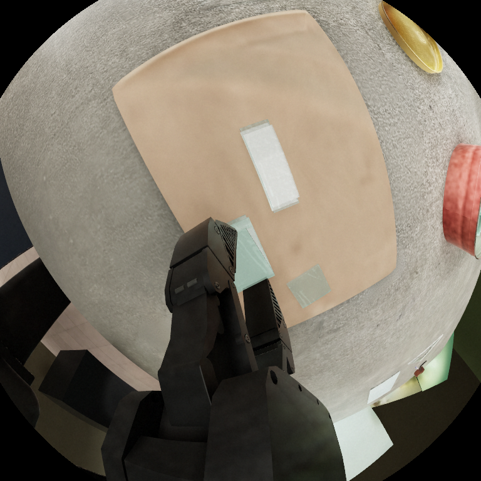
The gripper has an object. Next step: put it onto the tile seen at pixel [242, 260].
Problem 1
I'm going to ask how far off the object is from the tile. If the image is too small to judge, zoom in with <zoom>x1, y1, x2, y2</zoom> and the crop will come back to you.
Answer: <zoom>170, 200, 300, 330</zoom>
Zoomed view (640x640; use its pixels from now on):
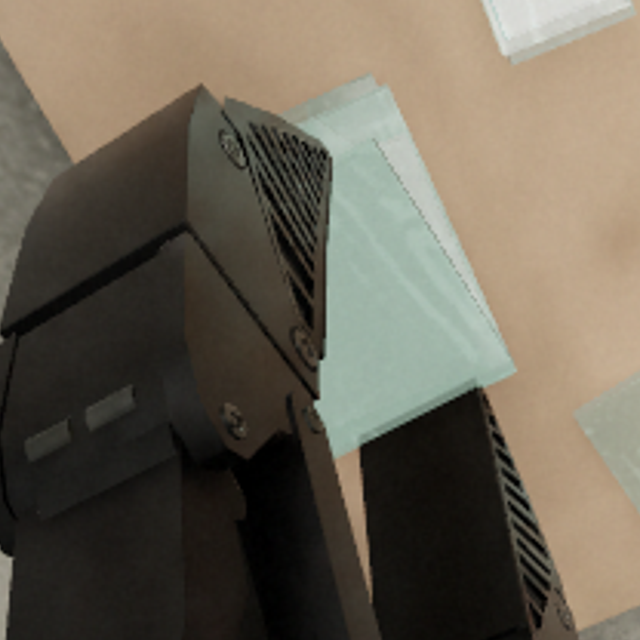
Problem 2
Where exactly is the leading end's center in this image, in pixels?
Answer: (344, 311)
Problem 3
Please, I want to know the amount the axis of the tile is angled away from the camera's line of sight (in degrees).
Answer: 28°
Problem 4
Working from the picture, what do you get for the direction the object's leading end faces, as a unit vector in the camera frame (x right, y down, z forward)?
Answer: [-0.02, -0.38, 0.93]
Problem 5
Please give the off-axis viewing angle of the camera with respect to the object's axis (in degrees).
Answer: 29°
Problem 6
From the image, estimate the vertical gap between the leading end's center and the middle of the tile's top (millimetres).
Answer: 14.3 mm
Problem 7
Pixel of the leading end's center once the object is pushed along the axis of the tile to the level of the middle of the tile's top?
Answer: (339, 276)
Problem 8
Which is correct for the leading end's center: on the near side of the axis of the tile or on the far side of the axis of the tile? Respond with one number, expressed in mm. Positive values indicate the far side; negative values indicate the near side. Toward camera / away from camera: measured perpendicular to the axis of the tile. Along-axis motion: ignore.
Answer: -5.4
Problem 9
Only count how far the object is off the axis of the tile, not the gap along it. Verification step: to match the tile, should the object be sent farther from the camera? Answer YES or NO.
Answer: YES
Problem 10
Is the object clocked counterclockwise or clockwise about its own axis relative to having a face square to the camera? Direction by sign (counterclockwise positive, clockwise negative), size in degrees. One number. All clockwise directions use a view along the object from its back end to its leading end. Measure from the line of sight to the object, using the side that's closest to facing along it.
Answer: 30
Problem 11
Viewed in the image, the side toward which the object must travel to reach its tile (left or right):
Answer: Right
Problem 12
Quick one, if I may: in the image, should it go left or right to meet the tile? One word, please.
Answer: right
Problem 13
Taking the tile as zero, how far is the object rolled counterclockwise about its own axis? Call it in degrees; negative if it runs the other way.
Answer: 7
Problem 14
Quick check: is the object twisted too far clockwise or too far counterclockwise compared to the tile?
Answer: counterclockwise
